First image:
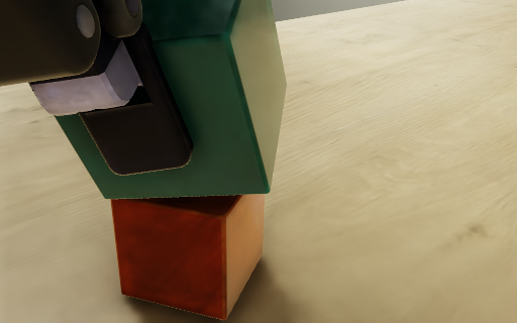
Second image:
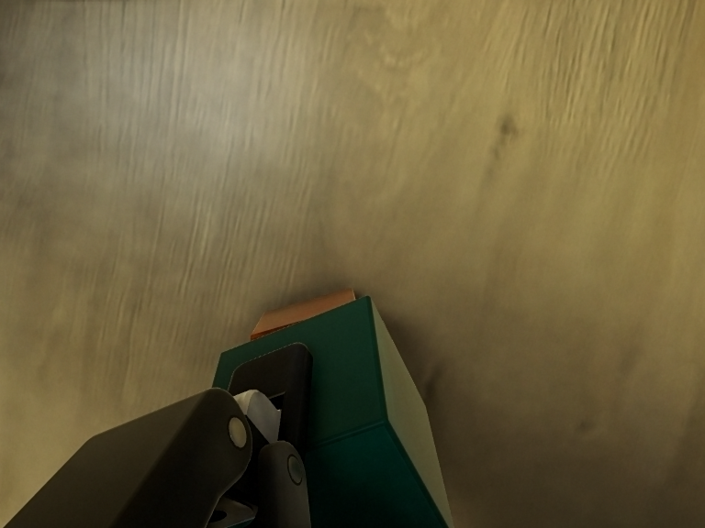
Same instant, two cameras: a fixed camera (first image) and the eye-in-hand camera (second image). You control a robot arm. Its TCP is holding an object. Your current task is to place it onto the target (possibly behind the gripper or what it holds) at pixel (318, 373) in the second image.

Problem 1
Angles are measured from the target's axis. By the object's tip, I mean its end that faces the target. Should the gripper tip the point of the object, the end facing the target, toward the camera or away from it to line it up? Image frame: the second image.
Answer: Away from it

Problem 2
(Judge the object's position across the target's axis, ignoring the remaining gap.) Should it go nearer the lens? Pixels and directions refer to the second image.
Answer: No

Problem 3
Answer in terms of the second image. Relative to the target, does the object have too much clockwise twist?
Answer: No.

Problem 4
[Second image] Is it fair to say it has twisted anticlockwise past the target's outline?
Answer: Yes

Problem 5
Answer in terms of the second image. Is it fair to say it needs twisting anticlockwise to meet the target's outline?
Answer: No

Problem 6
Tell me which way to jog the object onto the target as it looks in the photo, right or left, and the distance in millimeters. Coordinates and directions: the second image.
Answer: Left, 3.1 millimeters

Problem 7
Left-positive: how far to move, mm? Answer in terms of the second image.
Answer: 3.1 mm
